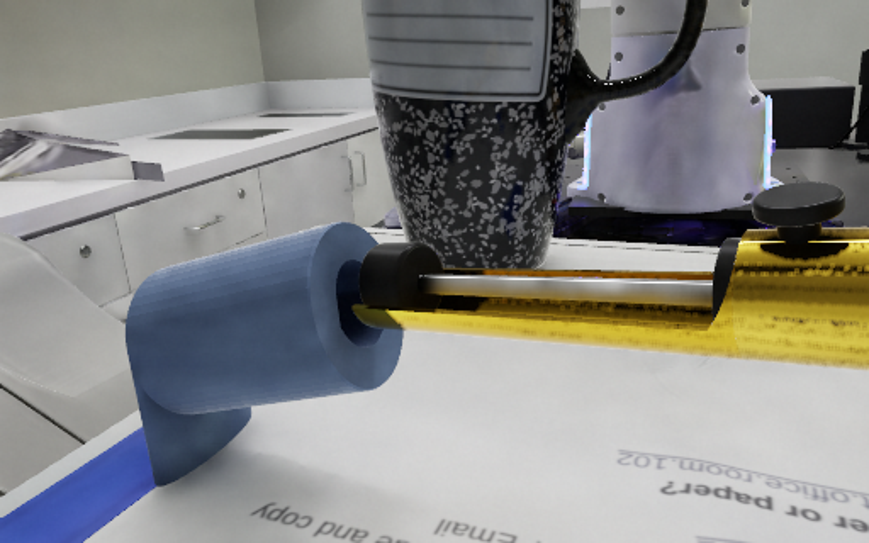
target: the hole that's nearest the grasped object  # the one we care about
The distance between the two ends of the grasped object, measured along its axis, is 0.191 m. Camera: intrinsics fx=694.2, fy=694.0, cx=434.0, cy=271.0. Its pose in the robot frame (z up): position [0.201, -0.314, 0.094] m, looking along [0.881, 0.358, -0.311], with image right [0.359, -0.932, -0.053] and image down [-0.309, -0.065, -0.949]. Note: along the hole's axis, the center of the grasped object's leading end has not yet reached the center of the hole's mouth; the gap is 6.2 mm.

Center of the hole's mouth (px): (361, 304)
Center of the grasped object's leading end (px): (379, 286)
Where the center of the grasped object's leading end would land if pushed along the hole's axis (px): (354, 291)
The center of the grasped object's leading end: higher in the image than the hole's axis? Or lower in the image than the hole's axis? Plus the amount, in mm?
2.9 mm higher
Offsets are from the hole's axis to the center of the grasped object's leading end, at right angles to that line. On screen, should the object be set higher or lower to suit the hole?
lower
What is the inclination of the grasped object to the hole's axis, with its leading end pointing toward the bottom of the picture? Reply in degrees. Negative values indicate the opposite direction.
-10
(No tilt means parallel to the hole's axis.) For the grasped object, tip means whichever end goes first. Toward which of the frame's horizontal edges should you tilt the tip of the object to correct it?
Toward the bottom edge
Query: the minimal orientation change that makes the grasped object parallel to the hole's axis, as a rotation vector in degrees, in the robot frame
[-7, 4, 14]
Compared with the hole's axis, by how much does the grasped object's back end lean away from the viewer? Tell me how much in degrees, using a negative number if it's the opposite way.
-13
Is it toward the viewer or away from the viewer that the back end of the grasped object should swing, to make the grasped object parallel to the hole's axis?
Away
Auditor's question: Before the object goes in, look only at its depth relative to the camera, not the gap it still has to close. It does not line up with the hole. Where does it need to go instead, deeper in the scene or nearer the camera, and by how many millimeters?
Deeper in the scene, 1.8 mm
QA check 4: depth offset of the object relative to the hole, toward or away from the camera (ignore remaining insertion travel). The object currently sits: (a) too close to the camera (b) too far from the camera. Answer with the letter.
a
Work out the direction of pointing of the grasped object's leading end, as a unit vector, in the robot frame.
[0.25, 0.96, -0.13]
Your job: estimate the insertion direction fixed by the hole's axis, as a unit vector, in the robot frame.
[0.00, 0.96, -0.26]
